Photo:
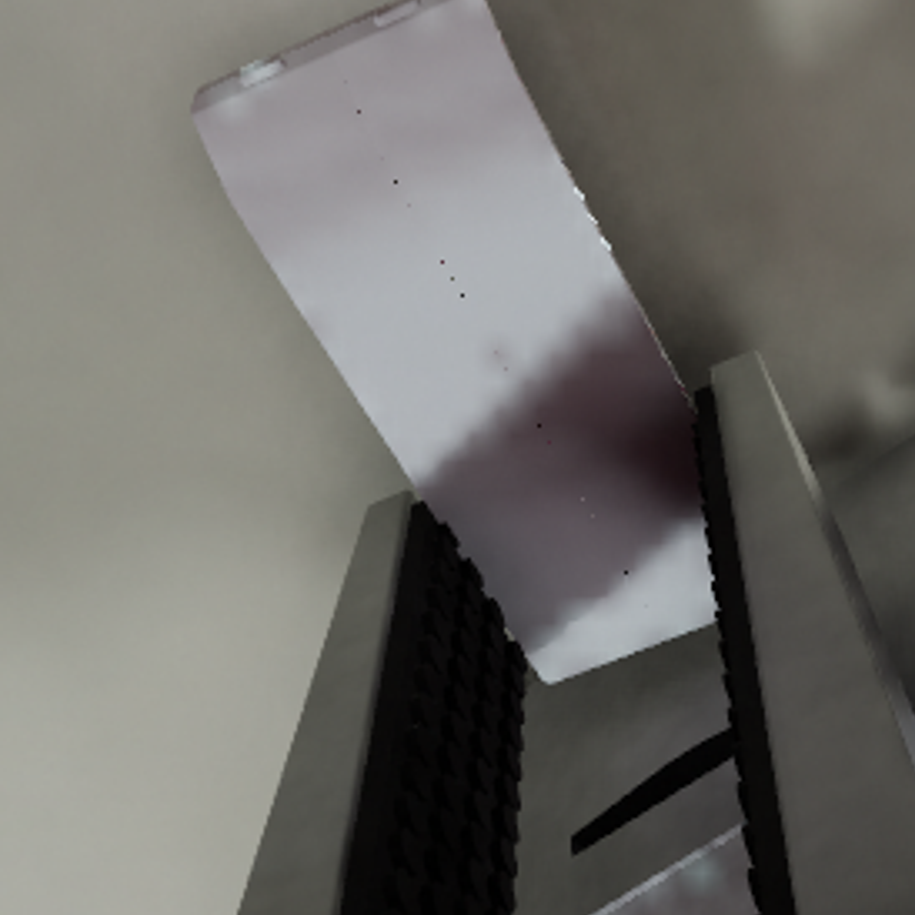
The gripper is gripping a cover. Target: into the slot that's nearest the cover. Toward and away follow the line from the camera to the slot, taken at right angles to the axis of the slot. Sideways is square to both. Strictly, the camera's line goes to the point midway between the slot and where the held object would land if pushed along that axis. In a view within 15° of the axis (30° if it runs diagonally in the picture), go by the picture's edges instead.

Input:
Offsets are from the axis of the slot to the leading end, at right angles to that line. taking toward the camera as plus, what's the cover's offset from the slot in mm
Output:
-11.8 mm

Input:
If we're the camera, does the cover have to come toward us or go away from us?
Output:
toward us

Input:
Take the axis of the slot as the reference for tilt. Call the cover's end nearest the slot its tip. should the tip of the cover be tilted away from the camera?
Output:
no

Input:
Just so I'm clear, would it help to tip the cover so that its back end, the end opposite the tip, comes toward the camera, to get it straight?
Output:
No

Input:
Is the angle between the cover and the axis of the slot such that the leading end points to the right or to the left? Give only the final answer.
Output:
Left

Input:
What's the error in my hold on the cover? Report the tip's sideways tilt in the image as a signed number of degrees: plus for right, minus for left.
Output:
-9°
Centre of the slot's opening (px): (686,768)
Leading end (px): (666,632)
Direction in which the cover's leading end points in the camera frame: [0.41, 0.79, 0.46]
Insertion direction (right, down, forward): [0.61, 0.73, 0.30]
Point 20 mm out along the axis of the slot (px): (550,624)
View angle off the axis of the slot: 55°
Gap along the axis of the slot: 4.1 mm
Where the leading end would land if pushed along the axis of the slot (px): (691,659)
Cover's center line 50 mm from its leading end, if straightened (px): (327,263)
